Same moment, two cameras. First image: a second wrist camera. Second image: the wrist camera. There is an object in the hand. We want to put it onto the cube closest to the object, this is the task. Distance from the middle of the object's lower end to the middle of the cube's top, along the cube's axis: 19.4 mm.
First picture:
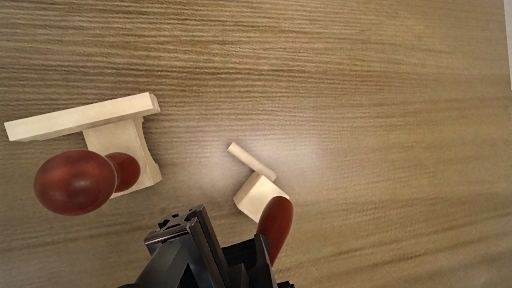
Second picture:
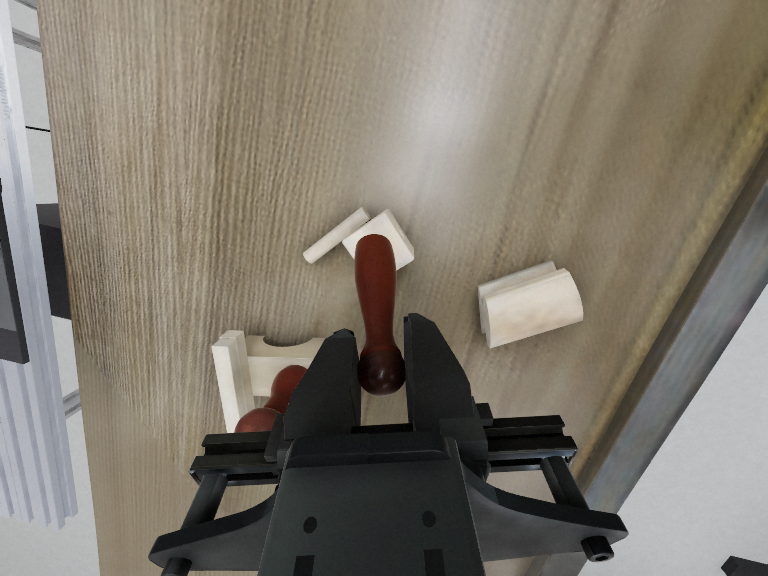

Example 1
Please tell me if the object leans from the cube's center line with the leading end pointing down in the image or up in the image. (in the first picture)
up

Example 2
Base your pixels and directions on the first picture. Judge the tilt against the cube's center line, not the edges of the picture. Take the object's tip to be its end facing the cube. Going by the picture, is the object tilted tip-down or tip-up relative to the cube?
tip-up

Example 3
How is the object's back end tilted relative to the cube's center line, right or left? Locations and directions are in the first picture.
left

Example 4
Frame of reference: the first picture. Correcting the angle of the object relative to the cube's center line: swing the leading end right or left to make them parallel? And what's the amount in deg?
left, 30°

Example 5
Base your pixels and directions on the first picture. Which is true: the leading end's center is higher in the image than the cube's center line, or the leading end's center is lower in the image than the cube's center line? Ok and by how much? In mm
higher, 1.4 mm

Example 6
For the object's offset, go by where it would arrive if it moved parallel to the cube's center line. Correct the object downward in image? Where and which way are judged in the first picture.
Yes

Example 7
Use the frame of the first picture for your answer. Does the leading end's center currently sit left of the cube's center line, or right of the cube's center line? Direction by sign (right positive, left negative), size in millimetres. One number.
5.4
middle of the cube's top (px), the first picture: x=264, y=202
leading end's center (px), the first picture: x=280, y=207
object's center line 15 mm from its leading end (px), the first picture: x=275, y=220
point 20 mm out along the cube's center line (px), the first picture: x=273, y=209
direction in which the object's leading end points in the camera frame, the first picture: [0.30, -0.27, 0.92]
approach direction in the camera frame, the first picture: [-0.23, 0.03, 0.97]
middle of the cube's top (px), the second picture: x=377, y=250
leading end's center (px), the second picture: x=373, y=246
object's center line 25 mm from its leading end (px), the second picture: x=376, y=287
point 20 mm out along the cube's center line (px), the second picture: x=373, y=258
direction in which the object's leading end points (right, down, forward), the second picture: [-0.07, -0.79, 0.61]
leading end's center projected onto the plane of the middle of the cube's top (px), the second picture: x=378, y=240
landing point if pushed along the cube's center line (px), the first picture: x=271, y=200

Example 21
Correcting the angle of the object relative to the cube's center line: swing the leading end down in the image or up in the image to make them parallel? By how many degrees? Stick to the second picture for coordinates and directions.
down, 34°

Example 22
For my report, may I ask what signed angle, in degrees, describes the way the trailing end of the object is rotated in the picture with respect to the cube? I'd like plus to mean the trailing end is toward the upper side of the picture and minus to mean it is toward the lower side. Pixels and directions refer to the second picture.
-34°
